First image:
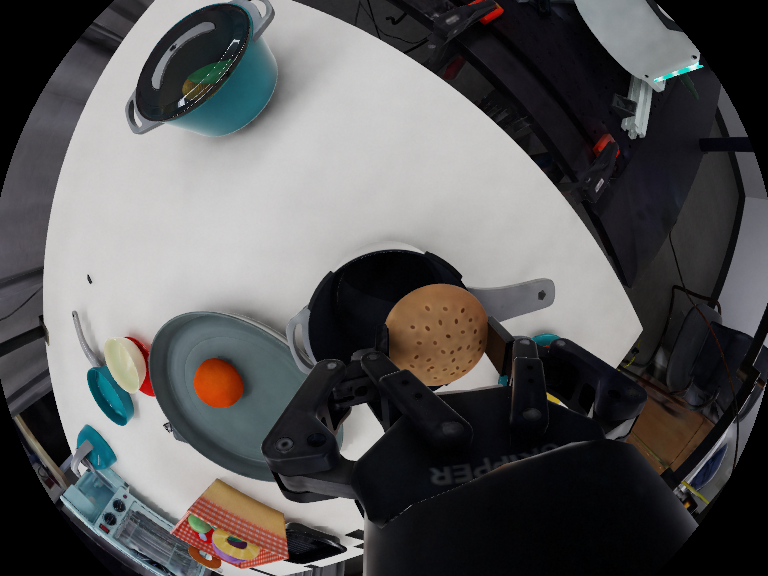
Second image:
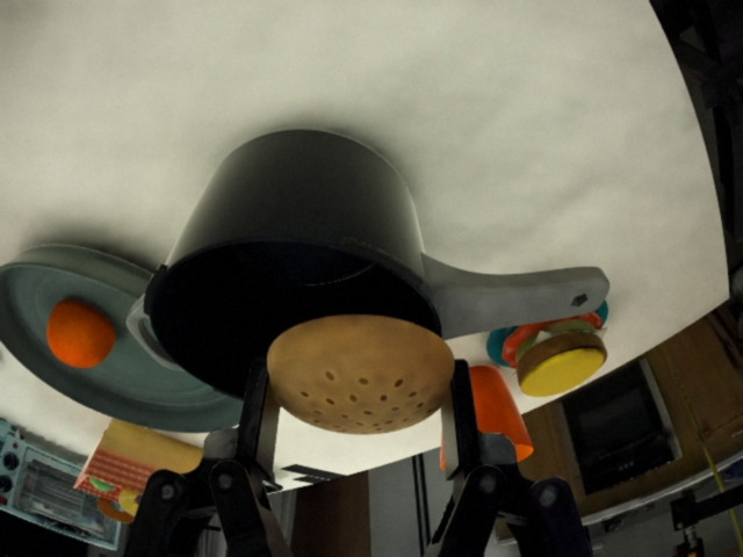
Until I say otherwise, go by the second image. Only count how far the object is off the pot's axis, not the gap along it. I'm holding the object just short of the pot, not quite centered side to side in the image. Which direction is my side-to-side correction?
Leftward.

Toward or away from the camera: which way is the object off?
Toward the camera

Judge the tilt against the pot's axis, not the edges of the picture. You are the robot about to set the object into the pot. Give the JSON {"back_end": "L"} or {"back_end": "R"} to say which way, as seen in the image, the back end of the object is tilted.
{"back_end": "L"}

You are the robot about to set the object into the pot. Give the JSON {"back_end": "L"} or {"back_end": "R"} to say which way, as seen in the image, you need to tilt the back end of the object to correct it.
{"back_end": "R"}

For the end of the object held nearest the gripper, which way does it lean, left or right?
left

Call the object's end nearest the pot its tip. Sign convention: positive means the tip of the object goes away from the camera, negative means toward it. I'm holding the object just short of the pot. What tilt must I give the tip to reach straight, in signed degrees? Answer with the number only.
2.5
